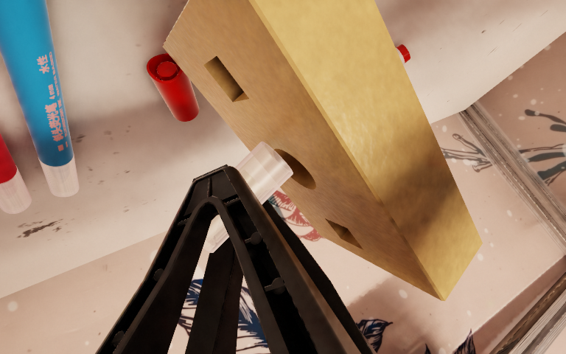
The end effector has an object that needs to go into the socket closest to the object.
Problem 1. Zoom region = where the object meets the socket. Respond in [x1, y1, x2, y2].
[130, 60, 330, 260]
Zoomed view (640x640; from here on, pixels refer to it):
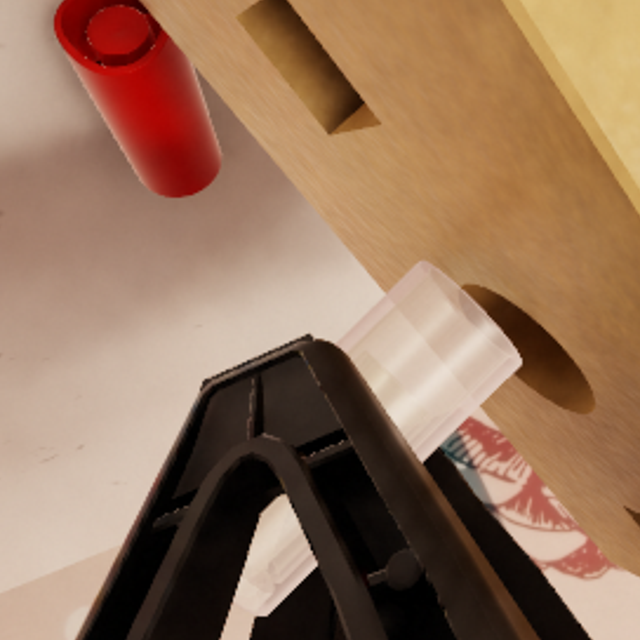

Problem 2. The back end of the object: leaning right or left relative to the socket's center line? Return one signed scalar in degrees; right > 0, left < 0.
-1

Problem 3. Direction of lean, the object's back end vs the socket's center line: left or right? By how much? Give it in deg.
left, 1°

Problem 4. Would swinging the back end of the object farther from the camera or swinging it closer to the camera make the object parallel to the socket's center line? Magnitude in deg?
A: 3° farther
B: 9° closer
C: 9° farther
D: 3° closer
B

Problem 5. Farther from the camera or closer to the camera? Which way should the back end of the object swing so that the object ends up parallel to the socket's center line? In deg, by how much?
closer, 9°

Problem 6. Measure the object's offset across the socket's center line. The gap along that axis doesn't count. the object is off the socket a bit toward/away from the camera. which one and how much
toward, 2 mm

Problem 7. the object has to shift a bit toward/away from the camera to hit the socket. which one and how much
away, 2 mm

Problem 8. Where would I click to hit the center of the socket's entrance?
(524, 350)

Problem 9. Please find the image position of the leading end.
(471, 312)

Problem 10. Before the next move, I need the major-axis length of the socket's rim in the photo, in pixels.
181 px

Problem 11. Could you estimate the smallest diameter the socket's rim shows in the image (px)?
54 px

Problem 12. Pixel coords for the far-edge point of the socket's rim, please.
(505, 366)

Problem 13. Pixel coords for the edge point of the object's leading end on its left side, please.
(420, 260)

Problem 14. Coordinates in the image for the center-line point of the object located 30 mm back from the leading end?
(262, 518)

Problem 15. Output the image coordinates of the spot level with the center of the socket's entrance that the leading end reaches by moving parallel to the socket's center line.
(482, 301)

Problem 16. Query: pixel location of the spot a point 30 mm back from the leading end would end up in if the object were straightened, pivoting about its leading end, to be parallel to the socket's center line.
(262, 525)
